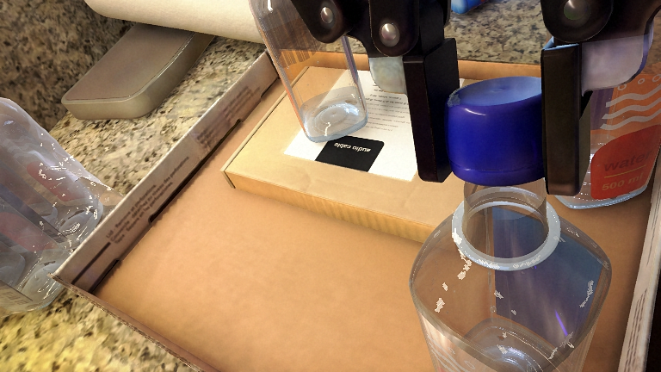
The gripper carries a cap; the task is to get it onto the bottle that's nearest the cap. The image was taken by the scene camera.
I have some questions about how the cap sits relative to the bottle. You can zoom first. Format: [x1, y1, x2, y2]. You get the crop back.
[410, 40, 600, 230]
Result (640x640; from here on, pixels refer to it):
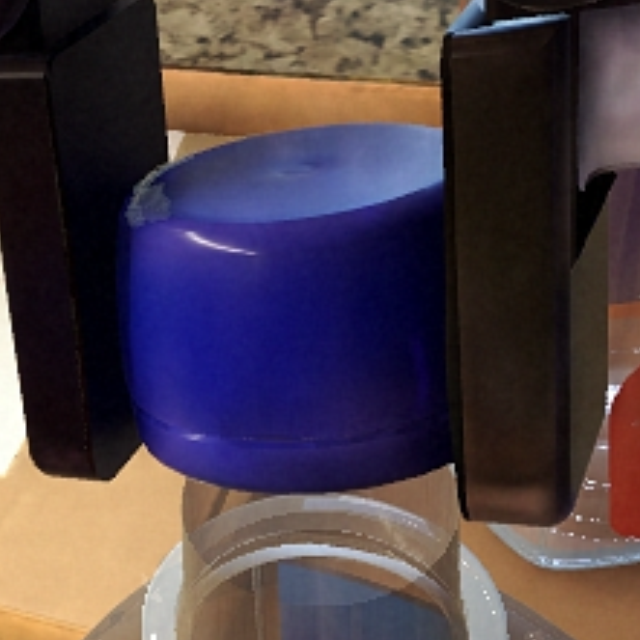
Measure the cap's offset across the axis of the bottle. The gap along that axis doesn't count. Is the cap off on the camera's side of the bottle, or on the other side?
the other side
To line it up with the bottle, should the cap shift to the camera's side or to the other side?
the camera's side
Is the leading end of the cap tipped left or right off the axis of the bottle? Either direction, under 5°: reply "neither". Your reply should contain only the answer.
neither
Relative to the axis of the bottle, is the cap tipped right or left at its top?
left
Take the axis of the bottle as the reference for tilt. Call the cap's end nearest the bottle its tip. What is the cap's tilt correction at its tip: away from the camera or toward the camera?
The tip needs 22° away from the camera.
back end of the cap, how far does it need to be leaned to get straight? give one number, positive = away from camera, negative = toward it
-22°
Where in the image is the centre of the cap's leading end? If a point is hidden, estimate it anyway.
(316, 417)
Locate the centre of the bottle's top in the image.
(316, 500)
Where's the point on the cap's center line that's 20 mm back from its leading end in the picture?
(299, 190)
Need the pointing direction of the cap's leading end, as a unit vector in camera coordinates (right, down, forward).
[0.23, 0.88, 0.41]
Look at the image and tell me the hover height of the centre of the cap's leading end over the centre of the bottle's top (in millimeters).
9 mm
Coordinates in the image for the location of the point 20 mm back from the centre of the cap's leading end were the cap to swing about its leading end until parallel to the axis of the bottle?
(315, 236)
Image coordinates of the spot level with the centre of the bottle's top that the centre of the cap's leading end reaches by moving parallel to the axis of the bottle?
(317, 485)
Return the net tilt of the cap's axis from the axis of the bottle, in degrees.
22°
